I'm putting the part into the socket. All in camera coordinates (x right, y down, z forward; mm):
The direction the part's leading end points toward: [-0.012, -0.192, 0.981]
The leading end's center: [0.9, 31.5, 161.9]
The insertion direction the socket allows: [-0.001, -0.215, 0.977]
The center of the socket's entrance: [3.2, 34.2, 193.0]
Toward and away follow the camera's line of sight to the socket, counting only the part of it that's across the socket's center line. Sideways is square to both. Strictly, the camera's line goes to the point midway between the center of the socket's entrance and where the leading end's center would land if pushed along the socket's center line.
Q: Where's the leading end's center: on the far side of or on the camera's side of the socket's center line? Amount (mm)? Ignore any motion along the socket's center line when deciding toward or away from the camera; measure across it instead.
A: camera's side, 9.3 mm
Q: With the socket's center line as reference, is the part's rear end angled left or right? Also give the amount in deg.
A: right, 1 degree
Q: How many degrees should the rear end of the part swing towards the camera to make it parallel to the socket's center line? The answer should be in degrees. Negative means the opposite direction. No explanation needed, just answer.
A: -1
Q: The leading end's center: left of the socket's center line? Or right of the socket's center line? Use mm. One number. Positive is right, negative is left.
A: -2.0
